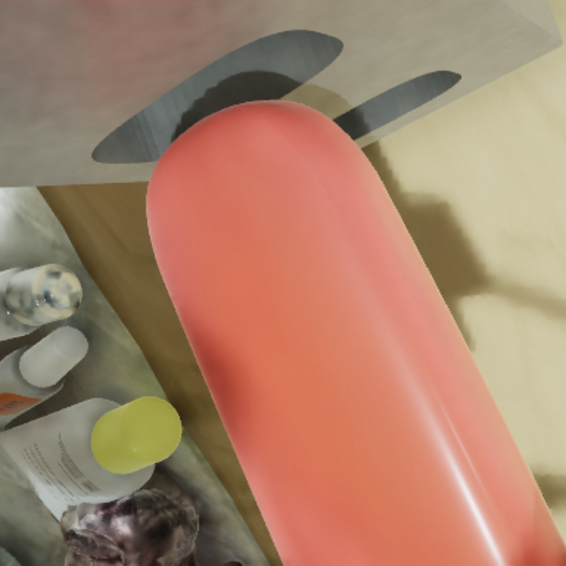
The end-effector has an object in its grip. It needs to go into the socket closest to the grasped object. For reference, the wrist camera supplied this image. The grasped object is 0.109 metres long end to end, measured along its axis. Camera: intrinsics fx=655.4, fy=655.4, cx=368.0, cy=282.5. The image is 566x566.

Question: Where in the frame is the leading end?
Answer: (215, 118)
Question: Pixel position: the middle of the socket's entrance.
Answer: (213, 106)
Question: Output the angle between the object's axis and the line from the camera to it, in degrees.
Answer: 77 degrees
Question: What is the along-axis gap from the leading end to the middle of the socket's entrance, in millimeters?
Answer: 3 mm
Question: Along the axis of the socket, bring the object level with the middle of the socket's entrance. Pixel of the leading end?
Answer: (207, 97)
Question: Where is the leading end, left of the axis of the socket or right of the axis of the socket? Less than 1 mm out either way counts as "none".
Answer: none
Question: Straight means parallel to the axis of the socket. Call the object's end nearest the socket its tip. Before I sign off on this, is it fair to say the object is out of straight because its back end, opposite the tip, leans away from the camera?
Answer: Yes
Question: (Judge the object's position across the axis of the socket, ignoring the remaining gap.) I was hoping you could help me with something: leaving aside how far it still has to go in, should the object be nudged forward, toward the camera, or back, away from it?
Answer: back
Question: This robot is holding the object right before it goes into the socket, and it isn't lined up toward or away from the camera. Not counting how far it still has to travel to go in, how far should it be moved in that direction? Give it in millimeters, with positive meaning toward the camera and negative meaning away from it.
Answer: -4 mm
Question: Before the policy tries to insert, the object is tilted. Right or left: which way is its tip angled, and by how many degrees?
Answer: Left, 5 degrees
